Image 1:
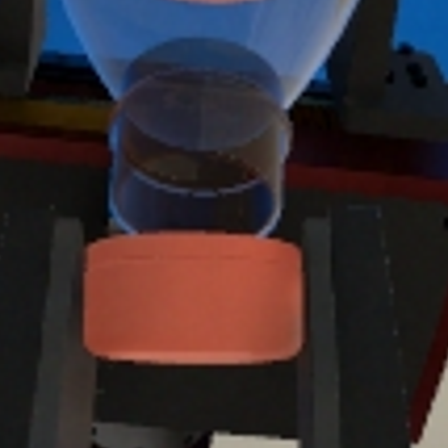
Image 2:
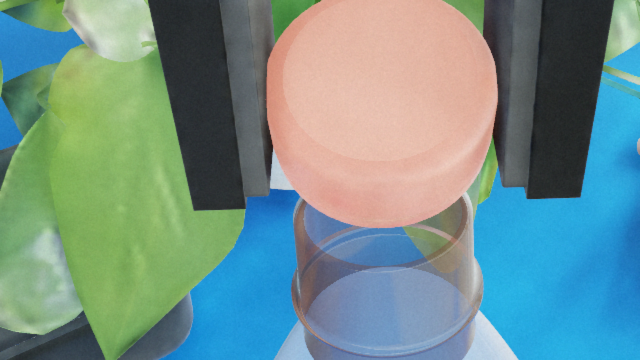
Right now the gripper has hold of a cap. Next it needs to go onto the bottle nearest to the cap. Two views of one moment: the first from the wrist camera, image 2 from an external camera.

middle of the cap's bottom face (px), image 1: (194, 249)
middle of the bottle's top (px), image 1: (195, 205)
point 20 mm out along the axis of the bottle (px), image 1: (189, 322)
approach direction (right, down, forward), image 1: [0.09, -0.77, 0.63]
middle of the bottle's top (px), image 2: (382, 212)
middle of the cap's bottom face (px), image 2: (381, 131)
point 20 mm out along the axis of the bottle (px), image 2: (376, 93)
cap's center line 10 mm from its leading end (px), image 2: (380, 94)
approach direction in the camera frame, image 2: [0.08, 0.79, 0.61]
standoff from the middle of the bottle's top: 10.9 mm
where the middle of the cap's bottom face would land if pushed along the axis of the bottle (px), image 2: (384, 193)
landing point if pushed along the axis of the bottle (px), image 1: (197, 187)
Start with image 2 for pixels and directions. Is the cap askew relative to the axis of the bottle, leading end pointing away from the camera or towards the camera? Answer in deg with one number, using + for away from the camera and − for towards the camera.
26
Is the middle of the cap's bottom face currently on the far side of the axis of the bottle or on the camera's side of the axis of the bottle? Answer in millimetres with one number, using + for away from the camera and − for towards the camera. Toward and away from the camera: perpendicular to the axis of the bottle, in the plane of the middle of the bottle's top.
4.3
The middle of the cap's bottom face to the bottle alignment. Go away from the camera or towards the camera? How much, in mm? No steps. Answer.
4.3 mm towards
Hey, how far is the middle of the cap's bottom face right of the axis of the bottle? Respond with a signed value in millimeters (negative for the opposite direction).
0.4
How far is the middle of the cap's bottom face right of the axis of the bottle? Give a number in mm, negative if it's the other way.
0.4
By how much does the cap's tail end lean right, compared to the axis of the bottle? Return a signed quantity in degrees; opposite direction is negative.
1
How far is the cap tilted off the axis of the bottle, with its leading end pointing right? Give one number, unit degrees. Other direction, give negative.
-1
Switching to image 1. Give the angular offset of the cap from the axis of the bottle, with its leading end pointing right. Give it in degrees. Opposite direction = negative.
-2
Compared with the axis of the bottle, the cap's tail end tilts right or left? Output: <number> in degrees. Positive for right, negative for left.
2
